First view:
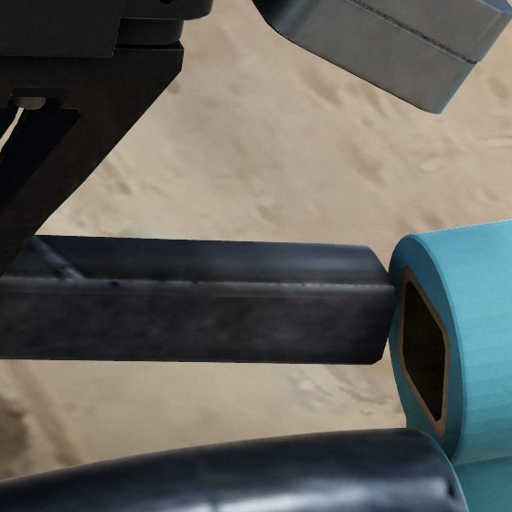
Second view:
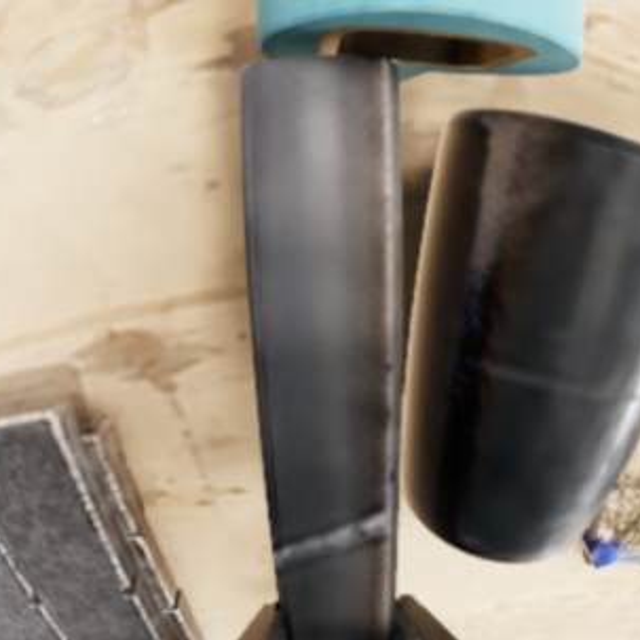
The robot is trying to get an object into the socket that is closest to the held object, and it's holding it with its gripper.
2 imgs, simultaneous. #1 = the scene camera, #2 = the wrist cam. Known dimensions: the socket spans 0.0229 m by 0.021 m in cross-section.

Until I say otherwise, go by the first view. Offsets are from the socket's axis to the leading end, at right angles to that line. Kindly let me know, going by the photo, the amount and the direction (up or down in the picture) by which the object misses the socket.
Up, 10 mm

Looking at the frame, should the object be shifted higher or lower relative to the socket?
Lower

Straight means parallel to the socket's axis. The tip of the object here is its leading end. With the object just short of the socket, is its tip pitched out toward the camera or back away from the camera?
Back away from the camera

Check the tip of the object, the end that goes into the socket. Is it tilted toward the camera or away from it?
Away from it

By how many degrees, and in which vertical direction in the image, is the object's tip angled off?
9° down

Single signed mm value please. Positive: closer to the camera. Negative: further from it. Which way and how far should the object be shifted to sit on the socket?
10

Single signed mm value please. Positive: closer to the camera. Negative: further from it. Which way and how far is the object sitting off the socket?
-10

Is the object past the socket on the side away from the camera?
Yes
